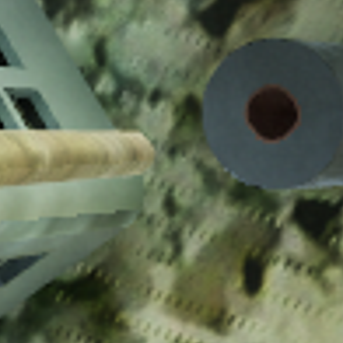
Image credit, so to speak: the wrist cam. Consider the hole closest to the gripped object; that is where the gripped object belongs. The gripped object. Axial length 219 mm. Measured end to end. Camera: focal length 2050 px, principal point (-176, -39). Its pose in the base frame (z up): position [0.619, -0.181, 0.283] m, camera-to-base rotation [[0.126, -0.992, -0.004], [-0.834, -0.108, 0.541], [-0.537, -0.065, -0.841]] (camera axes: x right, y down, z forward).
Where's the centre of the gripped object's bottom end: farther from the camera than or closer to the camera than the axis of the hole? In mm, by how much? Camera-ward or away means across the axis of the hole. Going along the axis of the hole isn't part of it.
Farther, 7 mm
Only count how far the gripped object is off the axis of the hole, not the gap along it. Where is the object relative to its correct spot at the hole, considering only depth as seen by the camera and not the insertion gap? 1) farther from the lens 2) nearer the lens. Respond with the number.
1
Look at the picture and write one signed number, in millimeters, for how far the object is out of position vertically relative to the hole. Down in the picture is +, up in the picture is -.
+5 mm
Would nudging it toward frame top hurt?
No
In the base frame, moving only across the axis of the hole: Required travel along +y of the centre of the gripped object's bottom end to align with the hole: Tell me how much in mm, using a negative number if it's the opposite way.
-6
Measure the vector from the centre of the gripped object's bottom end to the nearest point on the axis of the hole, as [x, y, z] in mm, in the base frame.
[6.1, -6.3, 0.0]
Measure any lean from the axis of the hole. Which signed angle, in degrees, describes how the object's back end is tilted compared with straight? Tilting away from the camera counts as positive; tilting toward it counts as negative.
-12.6°
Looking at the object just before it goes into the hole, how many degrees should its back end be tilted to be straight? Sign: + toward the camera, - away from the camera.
-12.6°
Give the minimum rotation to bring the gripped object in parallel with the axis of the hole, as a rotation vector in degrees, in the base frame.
[-12, -2, 0]
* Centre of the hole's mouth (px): (272, 113)
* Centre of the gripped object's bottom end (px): (134, 153)
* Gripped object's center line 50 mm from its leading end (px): (39, 157)
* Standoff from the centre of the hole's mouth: 30 mm
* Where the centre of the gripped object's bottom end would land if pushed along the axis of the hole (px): (223, 150)
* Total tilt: 12.6 degrees
